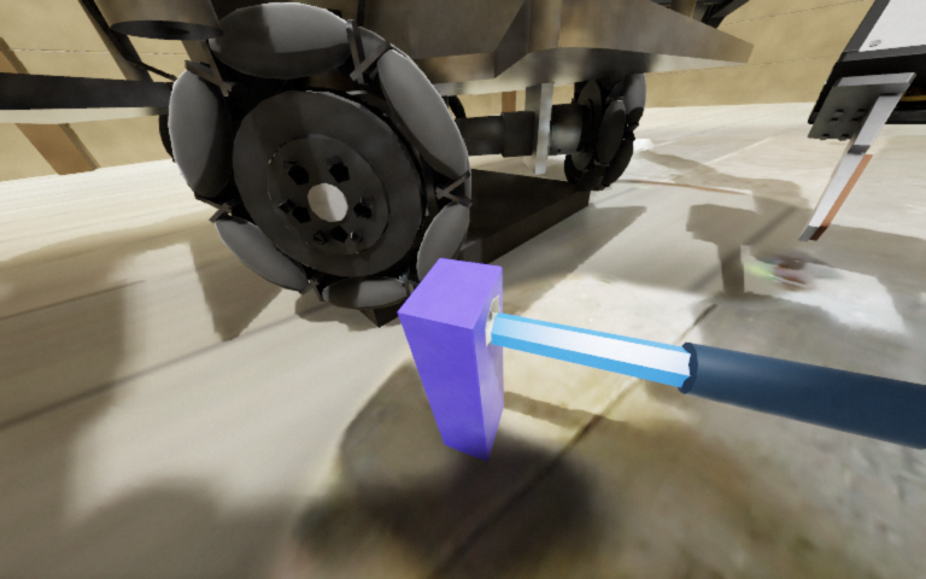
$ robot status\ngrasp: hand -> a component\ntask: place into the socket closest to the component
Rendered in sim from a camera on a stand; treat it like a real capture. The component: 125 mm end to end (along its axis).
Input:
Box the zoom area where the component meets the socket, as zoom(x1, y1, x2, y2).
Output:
zoom(450, 250, 640, 440)
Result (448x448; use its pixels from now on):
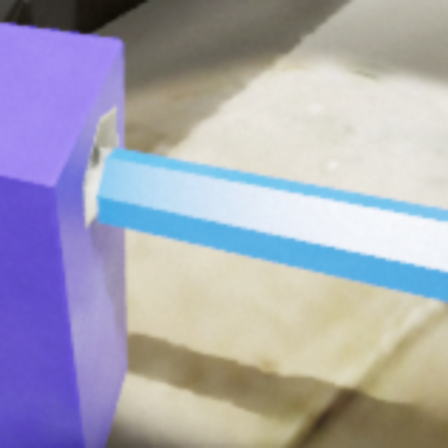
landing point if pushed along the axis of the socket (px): (95, 182)
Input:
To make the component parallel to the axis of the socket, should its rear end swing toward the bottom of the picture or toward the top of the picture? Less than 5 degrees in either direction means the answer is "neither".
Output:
neither
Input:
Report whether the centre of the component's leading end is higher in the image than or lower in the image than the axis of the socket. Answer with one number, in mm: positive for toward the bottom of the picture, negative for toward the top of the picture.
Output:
2.2
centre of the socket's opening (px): (101, 165)
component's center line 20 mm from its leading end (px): (281, 220)
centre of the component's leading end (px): (107, 184)
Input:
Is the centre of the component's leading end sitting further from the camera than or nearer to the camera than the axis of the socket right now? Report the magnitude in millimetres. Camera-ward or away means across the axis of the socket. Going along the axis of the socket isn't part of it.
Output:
1.4 mm nearer
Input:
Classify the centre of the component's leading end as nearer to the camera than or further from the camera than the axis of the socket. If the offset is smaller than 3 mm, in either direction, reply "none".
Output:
none
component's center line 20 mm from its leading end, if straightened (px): (281, 222)
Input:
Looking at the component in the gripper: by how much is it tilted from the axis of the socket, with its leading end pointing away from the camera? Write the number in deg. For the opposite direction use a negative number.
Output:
0
